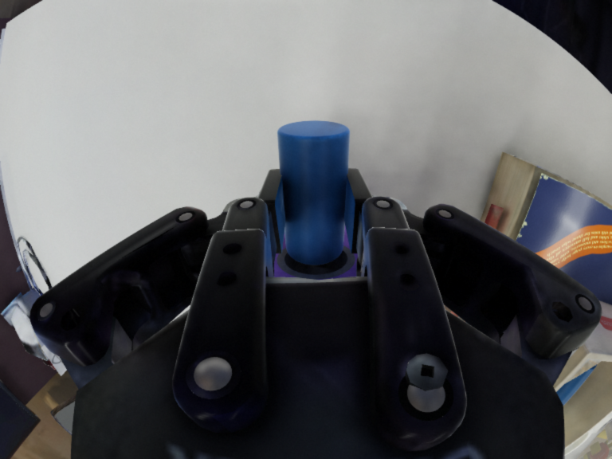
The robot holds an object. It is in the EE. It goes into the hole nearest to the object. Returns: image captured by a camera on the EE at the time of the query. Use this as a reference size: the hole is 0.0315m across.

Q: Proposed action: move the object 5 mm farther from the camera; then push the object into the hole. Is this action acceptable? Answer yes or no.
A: No. That move goes the wrong way. Swing the object's back end 12° farther from the camera, pivoting on its leading end. Move the object 5 mm closer to the camera. Then guide it straight in.
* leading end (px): (314, 246)
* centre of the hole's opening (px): (316, 257)
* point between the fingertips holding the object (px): (314, 186)
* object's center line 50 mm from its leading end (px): (313, 151)
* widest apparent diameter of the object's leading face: 57 px
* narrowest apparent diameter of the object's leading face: 36 px
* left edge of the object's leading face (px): (286, 246)
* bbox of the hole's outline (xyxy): [284, 243, 347, 274]
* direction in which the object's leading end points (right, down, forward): [0.02, 0.81, 0.58]
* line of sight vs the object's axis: 51°
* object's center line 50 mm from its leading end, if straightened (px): (312, 146)
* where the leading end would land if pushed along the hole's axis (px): (314, 252)
